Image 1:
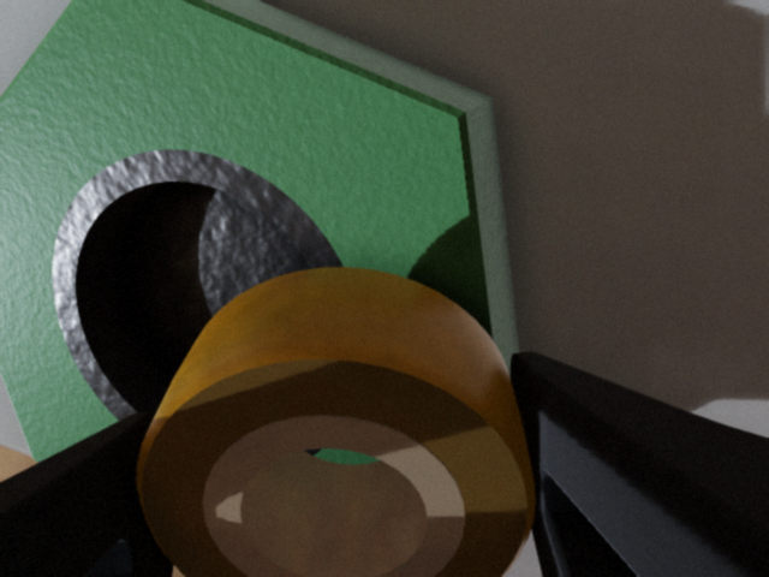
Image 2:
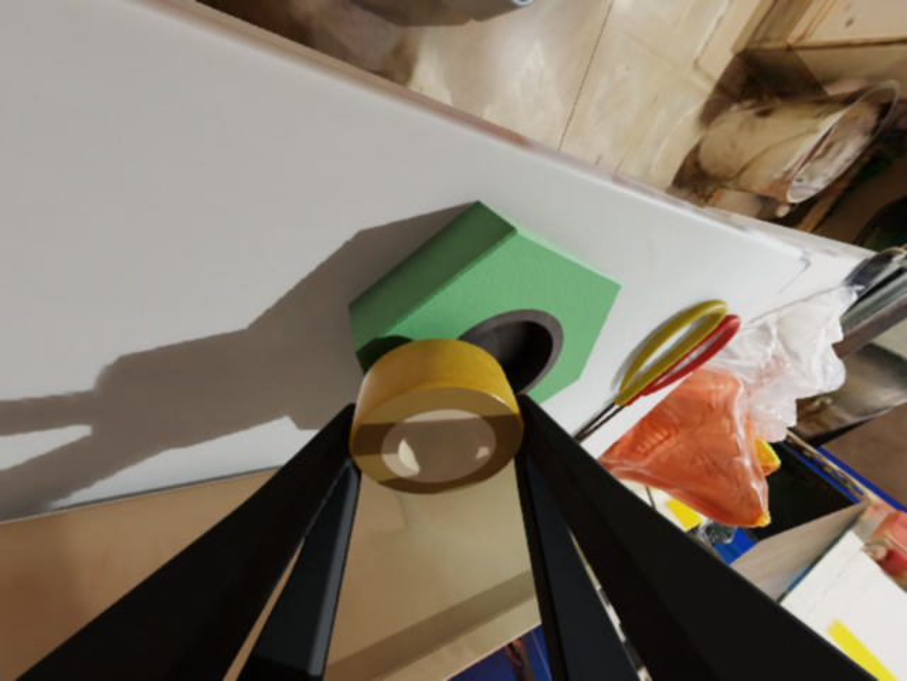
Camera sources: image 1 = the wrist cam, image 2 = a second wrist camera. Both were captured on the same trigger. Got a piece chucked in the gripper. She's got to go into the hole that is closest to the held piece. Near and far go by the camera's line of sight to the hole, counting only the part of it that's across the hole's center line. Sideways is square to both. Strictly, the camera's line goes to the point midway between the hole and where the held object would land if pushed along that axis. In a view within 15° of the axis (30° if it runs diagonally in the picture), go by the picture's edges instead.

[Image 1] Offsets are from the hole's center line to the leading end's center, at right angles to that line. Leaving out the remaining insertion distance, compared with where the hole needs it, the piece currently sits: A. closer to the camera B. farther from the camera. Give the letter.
A

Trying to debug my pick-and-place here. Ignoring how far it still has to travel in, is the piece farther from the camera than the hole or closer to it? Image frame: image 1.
Closer

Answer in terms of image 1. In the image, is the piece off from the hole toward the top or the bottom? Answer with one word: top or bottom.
bottom

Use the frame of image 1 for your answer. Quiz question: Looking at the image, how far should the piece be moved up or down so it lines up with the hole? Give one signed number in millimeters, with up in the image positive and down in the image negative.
+23.2 mm

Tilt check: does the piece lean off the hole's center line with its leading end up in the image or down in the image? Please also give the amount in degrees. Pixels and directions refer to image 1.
Up, 16°

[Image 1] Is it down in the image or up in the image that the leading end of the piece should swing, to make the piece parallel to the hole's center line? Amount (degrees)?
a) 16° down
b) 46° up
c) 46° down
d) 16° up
a

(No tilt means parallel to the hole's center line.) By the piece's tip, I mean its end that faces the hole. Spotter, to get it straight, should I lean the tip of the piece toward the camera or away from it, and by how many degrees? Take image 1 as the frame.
Toward the camera, 4°
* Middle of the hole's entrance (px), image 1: (198, 326)
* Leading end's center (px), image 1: (348, 408)
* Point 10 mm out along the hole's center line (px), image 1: (159, 354)
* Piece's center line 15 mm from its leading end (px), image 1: (337, 494)
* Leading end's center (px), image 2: (435, 396)
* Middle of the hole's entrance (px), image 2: (499, 370)
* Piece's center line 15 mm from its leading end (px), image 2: (439, 437)
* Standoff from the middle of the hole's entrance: 0.87 cm
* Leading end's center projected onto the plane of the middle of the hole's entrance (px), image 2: (427, 375)
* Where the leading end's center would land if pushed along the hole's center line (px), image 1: (369, 377)
